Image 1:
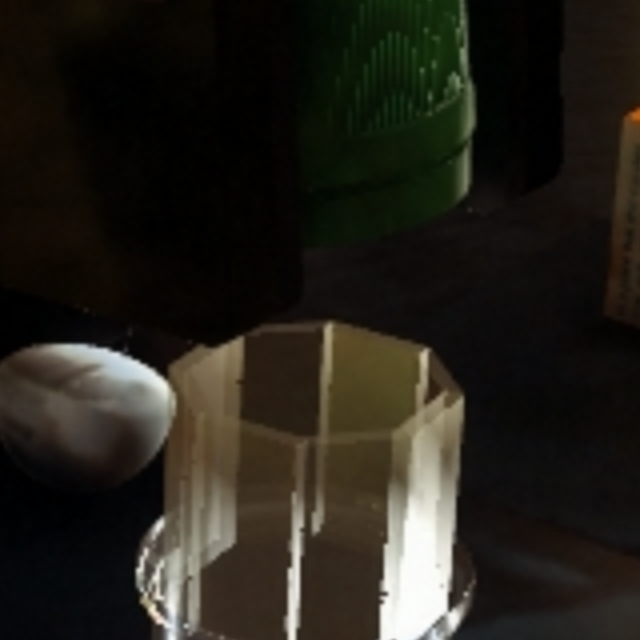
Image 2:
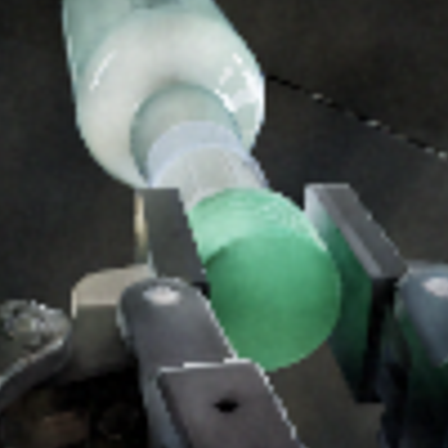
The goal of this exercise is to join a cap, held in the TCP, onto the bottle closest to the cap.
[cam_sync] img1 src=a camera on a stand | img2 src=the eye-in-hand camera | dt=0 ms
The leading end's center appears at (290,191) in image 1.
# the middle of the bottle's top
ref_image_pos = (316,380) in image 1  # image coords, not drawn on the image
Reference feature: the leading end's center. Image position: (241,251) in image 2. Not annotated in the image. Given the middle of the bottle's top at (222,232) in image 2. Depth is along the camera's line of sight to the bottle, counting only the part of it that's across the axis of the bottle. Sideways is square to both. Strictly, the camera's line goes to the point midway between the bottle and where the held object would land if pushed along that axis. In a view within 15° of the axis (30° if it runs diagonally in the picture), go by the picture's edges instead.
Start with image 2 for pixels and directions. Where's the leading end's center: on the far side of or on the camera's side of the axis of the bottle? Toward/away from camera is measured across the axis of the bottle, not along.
camera's side
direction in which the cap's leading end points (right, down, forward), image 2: [-0.06, -0.30, 0.95]
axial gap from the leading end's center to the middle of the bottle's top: 13.1 mm
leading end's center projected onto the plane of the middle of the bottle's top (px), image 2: (226,216)
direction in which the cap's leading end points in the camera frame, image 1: [0.07, 0.93, 0.35]
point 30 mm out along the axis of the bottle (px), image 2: (258,321)
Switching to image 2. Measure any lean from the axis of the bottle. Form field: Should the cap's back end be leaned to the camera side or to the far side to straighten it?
The back end should be leaned 7° to the far side.
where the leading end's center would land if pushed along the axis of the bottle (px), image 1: (282,363)
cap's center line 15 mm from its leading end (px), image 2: (258,287)
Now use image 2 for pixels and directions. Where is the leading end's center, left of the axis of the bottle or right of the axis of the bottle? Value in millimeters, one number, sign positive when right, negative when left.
1.8
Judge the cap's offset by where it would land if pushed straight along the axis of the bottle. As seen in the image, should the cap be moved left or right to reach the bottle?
Left
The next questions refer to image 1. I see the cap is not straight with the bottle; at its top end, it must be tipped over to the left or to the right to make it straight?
It must be tipped to the right.
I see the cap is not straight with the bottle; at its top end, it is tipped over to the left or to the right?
It is tipped to the left.
